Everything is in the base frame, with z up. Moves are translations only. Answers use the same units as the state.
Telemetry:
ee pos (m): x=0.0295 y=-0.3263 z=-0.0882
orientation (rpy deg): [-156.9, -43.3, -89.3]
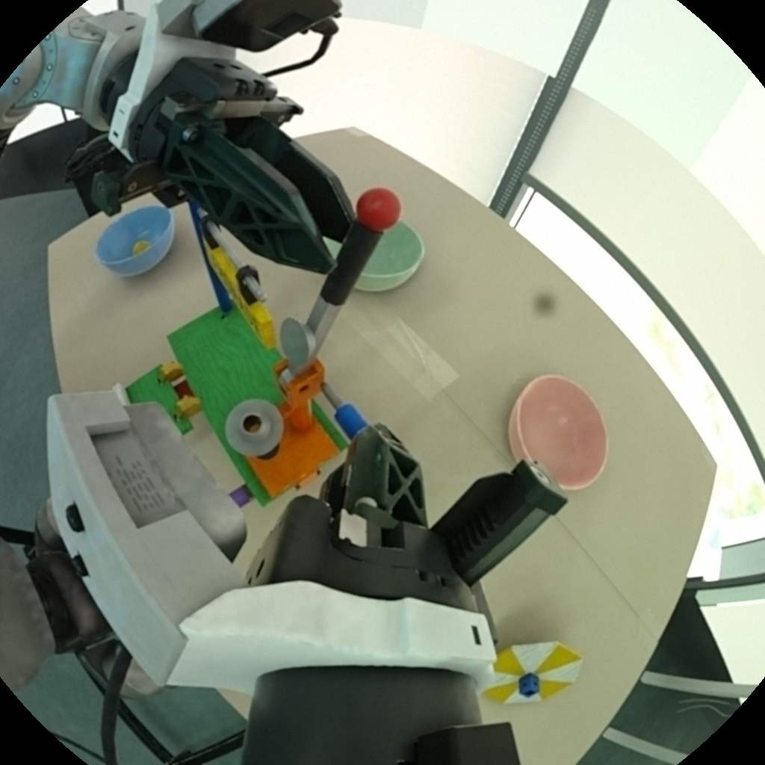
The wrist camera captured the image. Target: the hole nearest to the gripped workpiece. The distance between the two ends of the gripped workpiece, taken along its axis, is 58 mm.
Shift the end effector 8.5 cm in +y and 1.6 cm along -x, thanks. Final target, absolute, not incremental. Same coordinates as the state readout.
x=0.0135 y=-0.2413 z=-0.0882
